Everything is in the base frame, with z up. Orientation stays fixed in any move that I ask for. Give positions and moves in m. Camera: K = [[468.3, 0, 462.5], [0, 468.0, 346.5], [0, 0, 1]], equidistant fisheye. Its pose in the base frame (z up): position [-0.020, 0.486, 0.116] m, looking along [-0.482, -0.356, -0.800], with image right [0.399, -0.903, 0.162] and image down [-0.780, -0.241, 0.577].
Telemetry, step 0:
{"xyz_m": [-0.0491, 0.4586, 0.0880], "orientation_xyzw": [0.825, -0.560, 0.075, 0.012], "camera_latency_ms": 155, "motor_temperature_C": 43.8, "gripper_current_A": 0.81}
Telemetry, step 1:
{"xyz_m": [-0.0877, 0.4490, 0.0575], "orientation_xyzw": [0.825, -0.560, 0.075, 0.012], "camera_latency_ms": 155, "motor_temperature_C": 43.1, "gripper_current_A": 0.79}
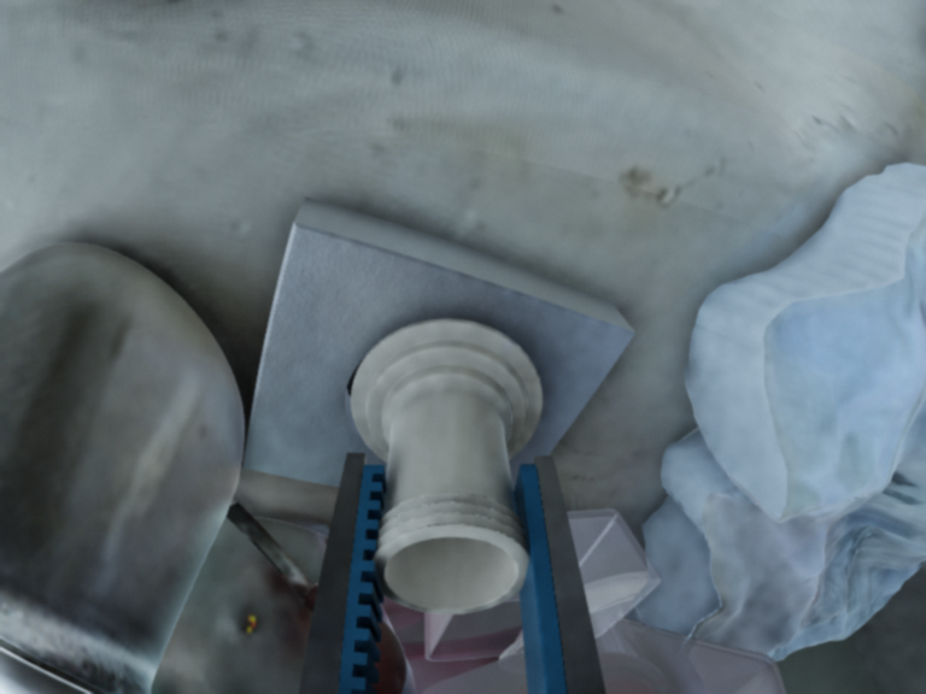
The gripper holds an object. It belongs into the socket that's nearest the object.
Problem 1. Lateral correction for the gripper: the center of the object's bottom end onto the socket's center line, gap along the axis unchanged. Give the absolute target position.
[-0.0926, 0.4474, 0.0575]
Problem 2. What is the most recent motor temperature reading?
43.1 C
